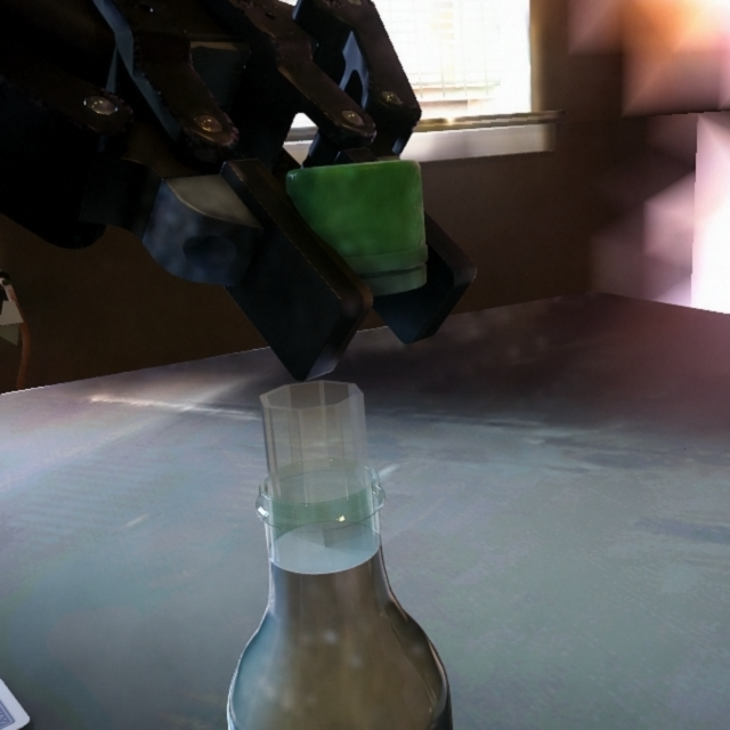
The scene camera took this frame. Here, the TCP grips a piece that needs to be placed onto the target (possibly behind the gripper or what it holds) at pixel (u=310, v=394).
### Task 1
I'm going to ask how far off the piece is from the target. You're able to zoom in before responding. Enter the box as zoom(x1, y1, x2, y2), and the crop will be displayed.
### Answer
zoom(130, 10, 550, 430)
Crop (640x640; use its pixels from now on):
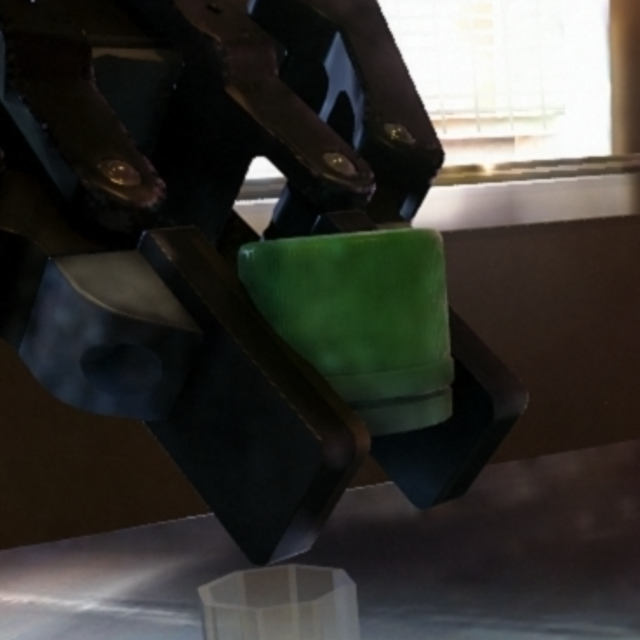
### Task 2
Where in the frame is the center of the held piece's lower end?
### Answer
(353,421)
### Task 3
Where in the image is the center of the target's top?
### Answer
(275,585)
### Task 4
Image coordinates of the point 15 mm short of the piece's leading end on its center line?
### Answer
(344,300)
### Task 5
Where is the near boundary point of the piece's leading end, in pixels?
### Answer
(359,438)
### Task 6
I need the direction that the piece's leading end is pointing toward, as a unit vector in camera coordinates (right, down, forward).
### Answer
[0.08, 0.96, 0.26]
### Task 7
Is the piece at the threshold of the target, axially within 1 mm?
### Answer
no
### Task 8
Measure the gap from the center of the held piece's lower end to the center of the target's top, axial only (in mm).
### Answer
19.7 mm
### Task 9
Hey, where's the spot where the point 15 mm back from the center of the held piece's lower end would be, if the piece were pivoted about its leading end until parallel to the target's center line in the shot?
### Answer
(344,300)
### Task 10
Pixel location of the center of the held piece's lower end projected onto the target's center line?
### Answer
(261,433)
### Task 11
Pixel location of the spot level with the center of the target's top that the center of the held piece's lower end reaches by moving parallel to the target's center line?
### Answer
(365,571)
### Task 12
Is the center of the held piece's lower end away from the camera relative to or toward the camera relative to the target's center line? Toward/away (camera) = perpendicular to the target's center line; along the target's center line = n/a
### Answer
away
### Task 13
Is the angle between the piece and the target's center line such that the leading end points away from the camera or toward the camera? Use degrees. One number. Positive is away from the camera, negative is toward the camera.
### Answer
0
